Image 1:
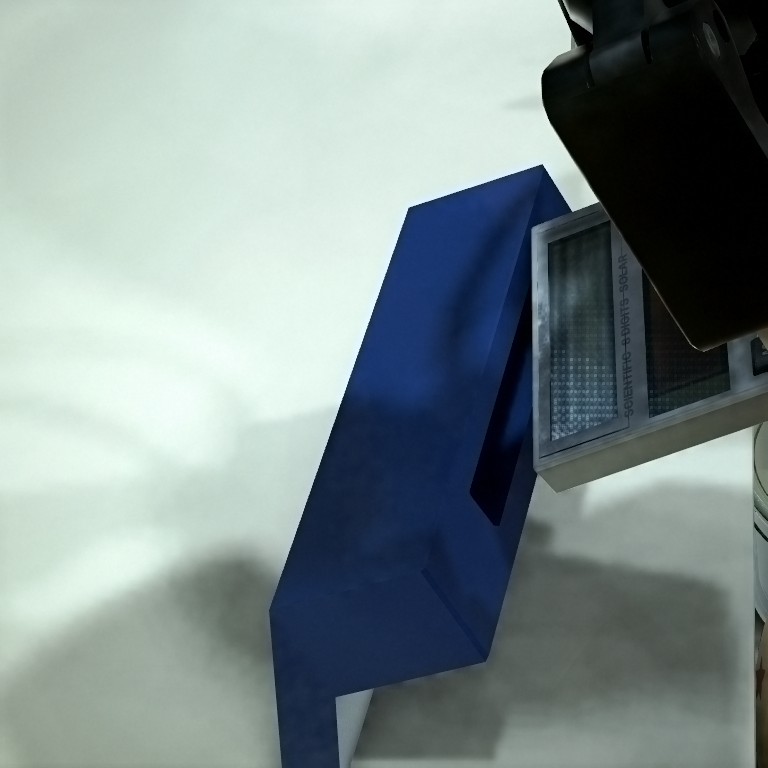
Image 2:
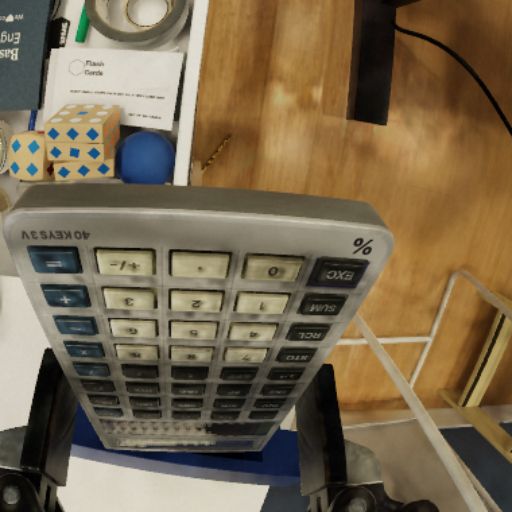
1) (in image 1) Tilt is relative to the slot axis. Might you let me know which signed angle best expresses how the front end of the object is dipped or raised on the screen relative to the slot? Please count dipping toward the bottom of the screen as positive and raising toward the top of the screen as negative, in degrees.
+4°

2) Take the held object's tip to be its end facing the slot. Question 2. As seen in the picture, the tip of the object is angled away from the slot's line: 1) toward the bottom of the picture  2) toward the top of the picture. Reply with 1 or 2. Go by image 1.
1

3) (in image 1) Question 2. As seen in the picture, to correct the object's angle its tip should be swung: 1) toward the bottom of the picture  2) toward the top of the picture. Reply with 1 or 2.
2

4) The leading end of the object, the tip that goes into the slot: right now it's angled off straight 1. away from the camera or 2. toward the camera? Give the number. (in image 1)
2

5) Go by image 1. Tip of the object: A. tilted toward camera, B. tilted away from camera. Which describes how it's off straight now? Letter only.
A

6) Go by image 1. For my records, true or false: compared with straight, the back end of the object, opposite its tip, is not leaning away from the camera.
False

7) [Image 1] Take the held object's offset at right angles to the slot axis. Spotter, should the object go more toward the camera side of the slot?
Yes

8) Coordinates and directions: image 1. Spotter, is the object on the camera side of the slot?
No

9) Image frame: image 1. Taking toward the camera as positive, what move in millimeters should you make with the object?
2 mm

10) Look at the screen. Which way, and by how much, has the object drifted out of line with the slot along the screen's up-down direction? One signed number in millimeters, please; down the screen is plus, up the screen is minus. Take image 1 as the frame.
-4 mm
